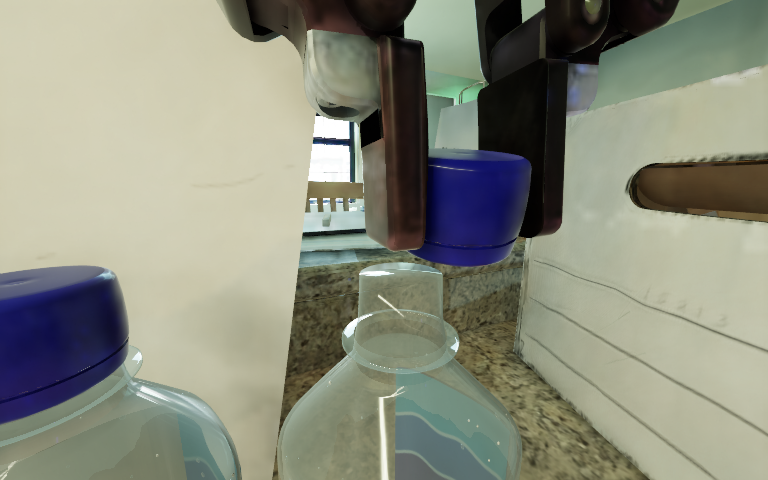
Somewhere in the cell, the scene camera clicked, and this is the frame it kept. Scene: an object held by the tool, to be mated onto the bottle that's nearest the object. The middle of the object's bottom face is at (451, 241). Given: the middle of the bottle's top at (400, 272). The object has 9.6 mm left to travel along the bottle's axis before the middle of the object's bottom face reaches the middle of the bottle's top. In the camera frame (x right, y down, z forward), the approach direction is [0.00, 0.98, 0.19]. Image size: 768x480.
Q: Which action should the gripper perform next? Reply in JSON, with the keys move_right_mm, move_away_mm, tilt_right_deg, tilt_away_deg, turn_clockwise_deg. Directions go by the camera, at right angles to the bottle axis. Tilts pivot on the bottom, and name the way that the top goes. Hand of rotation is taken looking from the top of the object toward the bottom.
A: {"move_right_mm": -13.0, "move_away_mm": 2.4, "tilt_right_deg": -3, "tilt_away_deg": 11, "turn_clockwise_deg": 0}

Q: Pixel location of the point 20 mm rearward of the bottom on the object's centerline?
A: (461, 161)

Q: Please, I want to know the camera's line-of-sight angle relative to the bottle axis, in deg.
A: 73 deg

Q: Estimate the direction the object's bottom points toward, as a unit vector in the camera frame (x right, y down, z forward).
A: [-0.03, 0.92, 0.38]

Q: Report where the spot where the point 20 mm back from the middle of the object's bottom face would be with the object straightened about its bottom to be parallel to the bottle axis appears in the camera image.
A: (454, 161)

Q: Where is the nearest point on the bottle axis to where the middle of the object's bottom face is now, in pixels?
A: (401, 238)

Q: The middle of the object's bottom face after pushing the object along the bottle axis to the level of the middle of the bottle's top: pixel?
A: (449, 277)
